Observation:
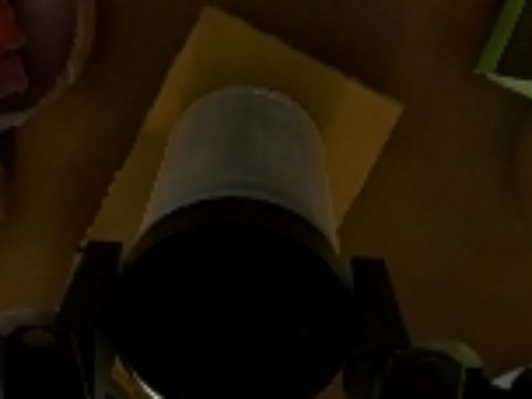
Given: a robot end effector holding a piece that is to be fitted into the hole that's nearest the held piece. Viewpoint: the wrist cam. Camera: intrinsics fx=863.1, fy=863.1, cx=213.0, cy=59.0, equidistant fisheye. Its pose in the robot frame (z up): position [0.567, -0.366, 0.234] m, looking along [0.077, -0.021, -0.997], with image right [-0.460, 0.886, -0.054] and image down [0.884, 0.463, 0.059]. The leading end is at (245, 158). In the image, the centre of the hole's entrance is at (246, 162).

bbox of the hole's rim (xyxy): [168, 84, 324, 237]
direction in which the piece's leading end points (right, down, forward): [0.06, -0.25, 0.97]

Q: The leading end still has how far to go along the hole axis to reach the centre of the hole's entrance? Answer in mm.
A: Unclear when looking along the axis: probably 3 to 29 mm. A side view would settle it.
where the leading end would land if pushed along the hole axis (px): (246, 153)

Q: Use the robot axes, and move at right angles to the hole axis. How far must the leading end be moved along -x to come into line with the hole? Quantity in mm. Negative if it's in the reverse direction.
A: -2.1

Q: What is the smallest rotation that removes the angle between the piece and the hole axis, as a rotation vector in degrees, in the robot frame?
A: [5, -10, 0]

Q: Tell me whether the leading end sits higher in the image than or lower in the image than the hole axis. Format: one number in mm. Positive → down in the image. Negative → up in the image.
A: -2.4

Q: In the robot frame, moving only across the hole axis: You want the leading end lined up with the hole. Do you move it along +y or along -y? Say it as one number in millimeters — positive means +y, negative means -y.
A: +1.2

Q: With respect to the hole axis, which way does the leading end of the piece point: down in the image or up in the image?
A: up
